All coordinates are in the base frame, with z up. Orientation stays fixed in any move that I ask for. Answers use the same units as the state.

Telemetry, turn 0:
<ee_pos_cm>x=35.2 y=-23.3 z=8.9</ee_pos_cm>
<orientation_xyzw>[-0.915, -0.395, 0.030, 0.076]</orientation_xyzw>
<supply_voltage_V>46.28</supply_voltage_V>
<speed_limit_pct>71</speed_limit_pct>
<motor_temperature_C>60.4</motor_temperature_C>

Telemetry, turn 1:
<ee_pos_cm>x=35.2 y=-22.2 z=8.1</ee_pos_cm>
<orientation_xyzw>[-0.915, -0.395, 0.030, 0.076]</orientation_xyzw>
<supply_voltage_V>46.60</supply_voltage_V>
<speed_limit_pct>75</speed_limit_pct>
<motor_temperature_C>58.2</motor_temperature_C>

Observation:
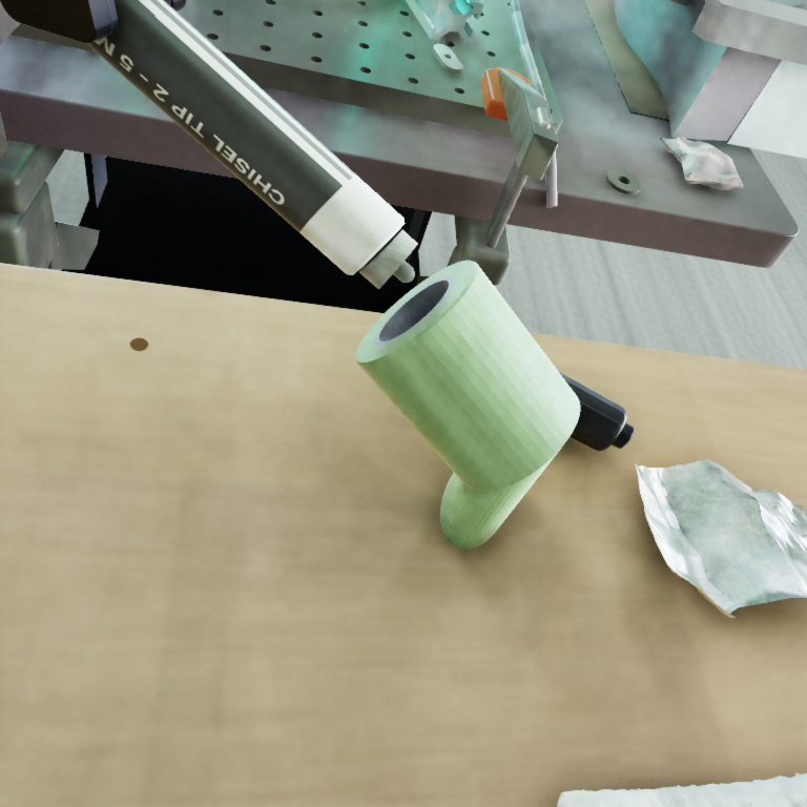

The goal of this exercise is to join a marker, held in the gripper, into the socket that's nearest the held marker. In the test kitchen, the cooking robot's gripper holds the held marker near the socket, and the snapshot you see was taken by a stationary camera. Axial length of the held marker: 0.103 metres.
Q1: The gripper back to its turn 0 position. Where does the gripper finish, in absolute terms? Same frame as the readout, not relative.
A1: x=35.2 y=-23.3 z=8.9
